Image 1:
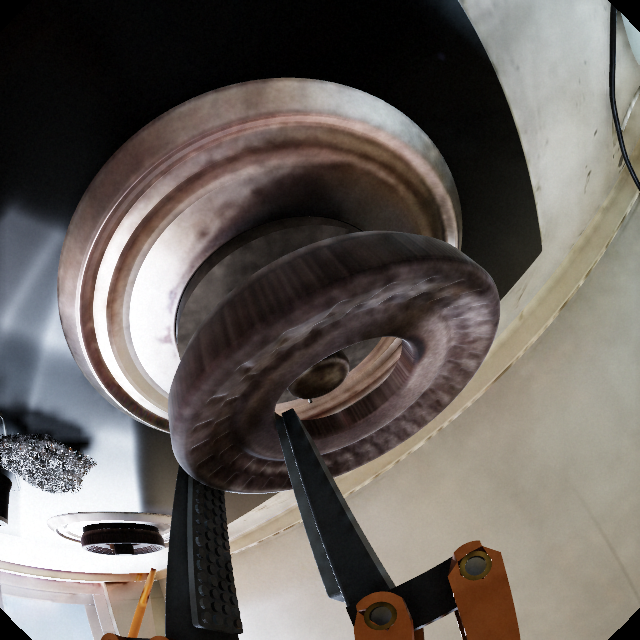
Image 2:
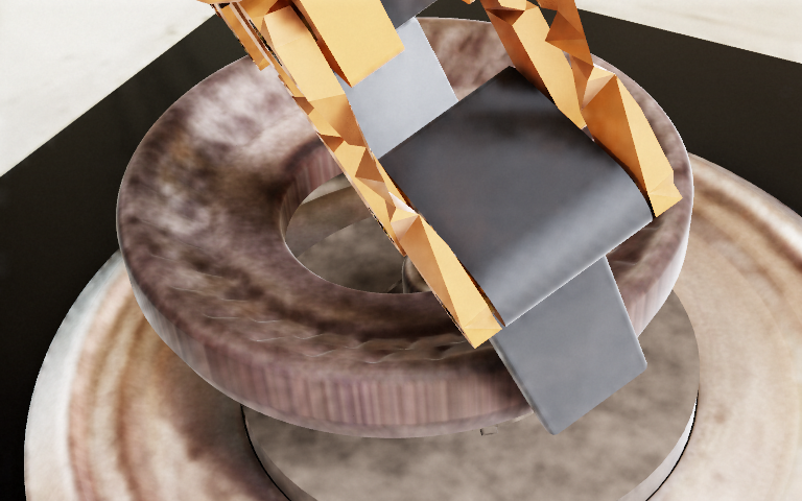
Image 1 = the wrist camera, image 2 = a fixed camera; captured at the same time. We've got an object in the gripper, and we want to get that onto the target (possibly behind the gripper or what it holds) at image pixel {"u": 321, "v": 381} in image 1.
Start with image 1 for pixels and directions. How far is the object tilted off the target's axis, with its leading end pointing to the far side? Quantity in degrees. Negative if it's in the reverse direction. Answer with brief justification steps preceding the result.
If it were straight, the object would be seen about 60° from end-on
It's seen about 59° from end-on
Its tail end leans 60 - 59 = 1° to the near side, so its leading end points to the far side
Final answer: 1
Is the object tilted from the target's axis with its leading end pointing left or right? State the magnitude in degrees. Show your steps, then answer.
Leading end at x=339, y=377
10 mm back along its center line: x=351, y=398
If it were straight, that would be at x=351, y=398
The difference has a component of 0.1 px left
At about 2.86 px/mm, that's 0.1 / 2.86 = 0.0 mm
Its tail end leans asin(0.0 / 10) = 0° that way
Final answer: 0°
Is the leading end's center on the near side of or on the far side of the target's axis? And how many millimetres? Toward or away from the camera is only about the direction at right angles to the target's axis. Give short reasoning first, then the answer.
Image 1: leading end at x=339, y=377, target at x=321, y=381
Image 2: leading end at x=406, y=233, target at x=463, y=261
Let g be the gap along the axis, d the offset away from image 1's camera, and s the offset to the right in image 1
s ≈ 6.7 mm
In image 1 it looks 2.0 mm out along the axis: 0.86 g + 0.51 d - 0.02 s = 2.0
In image 2 it looks -12.6 mm across the axis (right is positive): 0.85 d - 0.52 s = -12.6
Solving: g = 8.8 mm, d = -10.7 mm
Final answer: near side, 10.7 mm
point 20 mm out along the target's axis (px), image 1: x=342, y=420
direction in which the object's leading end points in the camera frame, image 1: [-0.39, -0.63, 0.67]
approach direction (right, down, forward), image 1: [-0.40, -0.64, 0.66]
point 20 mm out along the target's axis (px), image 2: x=462, y=192
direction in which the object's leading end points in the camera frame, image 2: [0.06, 0.74, 0.67]
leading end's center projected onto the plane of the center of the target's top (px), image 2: x=408, y=262
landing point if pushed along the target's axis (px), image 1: x=329, y=360
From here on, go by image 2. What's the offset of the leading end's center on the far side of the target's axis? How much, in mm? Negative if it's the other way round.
0.5
